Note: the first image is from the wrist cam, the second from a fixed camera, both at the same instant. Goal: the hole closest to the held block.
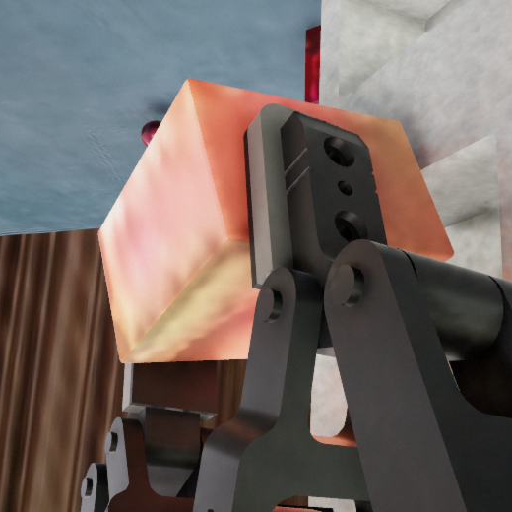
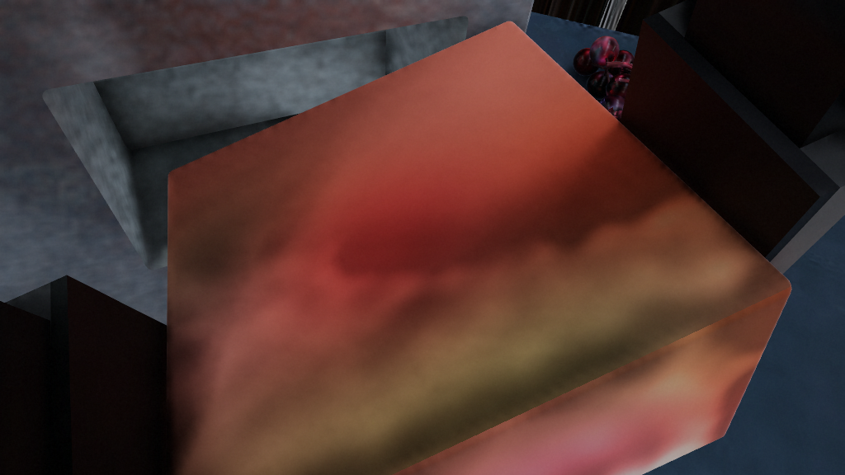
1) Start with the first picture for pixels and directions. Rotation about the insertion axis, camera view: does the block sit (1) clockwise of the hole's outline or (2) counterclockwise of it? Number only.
2
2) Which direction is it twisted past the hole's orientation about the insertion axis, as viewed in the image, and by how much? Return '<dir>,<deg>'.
counterclockwise,17.3
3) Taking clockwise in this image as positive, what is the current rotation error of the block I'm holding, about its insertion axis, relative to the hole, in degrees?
-17.3°
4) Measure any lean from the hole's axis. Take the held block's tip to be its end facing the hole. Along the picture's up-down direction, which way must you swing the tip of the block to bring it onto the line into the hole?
Downward
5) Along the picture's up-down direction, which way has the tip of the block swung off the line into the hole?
Upward
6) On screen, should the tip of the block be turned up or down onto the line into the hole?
down
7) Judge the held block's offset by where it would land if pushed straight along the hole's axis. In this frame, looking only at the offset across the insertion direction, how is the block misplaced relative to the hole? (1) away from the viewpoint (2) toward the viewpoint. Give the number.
1
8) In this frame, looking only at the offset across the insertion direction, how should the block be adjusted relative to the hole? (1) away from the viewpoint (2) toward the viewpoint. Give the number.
2
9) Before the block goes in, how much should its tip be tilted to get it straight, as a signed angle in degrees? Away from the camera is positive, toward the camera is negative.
-9.4°
